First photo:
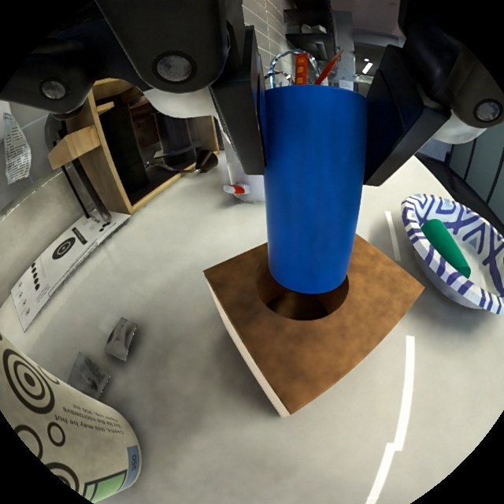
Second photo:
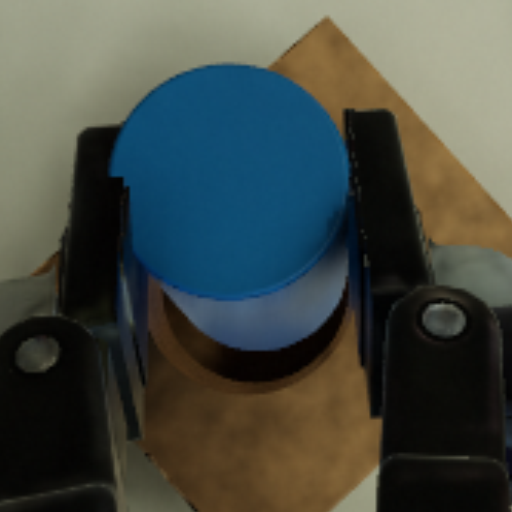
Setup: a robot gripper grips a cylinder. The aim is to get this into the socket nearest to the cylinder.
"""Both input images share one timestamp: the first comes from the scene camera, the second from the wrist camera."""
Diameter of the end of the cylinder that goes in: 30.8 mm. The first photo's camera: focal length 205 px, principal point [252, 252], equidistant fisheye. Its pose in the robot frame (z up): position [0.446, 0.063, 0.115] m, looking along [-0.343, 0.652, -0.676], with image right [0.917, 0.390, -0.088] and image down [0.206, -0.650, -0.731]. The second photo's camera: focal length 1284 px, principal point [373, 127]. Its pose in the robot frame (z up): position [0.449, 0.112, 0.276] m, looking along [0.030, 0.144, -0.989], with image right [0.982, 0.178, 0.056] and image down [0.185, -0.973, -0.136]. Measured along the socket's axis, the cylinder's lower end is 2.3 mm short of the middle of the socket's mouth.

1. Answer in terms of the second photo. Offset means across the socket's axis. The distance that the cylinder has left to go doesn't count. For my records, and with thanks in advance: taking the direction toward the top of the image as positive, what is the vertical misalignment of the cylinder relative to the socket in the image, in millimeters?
+4.0 mm
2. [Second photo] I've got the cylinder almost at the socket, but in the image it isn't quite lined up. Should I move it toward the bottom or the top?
bottom
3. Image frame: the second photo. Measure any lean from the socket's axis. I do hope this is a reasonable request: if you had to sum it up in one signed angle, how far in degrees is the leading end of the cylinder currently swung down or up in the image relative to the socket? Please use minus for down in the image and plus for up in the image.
-9°
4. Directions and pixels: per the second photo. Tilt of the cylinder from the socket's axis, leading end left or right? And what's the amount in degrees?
Right, 1°
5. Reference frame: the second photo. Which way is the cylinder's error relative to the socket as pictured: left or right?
Right
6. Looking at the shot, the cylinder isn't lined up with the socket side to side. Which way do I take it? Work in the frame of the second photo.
Left
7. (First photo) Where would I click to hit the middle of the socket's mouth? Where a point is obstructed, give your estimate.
[302, 277]
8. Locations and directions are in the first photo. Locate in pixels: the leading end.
[307, 266]
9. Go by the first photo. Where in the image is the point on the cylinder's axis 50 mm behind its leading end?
[315, 126]
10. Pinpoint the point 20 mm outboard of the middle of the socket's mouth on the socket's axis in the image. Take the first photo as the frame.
[307, 236]
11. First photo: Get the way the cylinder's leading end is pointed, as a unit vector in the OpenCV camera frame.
[0.07, 0.83, 0.56]
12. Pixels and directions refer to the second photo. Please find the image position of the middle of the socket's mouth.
[248, 284]
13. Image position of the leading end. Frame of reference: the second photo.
[258, 260]
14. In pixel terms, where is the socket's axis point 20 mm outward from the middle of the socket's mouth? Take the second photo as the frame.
[243, 282]
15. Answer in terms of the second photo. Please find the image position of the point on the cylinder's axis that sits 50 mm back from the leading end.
[240, 189]
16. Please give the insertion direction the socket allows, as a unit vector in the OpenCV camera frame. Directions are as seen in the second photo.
[-0.06, 0.14, 0.99]
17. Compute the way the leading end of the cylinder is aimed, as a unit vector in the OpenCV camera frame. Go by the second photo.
[-0.04, 0.29, 0.96]
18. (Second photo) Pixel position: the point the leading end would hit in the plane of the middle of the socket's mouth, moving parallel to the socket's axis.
[258, 260]
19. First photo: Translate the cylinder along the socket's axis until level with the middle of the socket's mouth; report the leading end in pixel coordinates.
[307, 270]
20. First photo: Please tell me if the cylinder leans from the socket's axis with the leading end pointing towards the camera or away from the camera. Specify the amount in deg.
Towards, 9°
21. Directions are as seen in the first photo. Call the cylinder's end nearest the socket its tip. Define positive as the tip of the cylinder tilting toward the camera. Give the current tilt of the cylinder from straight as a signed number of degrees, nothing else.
9
